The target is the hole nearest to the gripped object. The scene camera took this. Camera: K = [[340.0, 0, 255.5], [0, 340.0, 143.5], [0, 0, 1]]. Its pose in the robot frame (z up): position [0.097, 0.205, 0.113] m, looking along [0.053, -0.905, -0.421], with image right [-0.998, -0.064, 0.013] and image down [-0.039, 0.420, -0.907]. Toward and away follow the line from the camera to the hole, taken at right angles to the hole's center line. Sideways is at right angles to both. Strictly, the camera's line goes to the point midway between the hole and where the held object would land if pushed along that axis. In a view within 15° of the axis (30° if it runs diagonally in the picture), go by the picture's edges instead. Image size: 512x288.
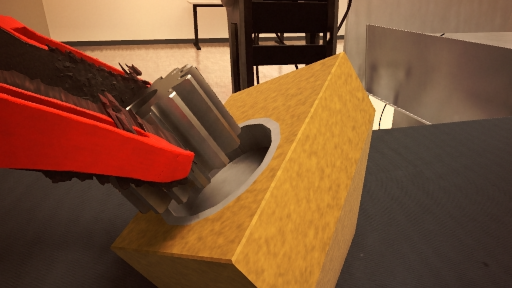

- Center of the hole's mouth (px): [218, 165]
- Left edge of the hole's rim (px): [169, 209]
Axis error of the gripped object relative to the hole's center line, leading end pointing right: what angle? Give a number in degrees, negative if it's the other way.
-1
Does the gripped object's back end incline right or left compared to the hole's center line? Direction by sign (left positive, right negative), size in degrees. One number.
-1
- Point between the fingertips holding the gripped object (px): [191, 138]
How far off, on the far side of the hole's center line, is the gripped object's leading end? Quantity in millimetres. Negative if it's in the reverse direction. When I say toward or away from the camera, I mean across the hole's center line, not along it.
-0.9
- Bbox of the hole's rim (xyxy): [168, 123, 271, 216]
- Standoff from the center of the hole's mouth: 7.7 mm
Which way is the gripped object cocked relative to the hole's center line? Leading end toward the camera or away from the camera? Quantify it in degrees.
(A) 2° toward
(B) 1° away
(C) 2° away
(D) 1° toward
C
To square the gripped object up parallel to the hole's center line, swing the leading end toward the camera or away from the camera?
Toward
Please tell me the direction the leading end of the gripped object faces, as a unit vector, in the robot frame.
[-0.53, -0.13, -0.84]
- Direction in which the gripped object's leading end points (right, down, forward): [0.53, 0.73, 0.44]
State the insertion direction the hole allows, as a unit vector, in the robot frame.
[-0.56, -0.11, -0.82]
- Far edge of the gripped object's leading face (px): [176, 148]
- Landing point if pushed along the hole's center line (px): [203, 180]
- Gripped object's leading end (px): [189, 164]
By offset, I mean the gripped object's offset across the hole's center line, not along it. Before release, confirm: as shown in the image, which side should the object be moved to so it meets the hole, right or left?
Right
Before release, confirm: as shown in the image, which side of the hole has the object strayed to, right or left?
Left
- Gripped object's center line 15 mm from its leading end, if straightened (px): [158, 131]
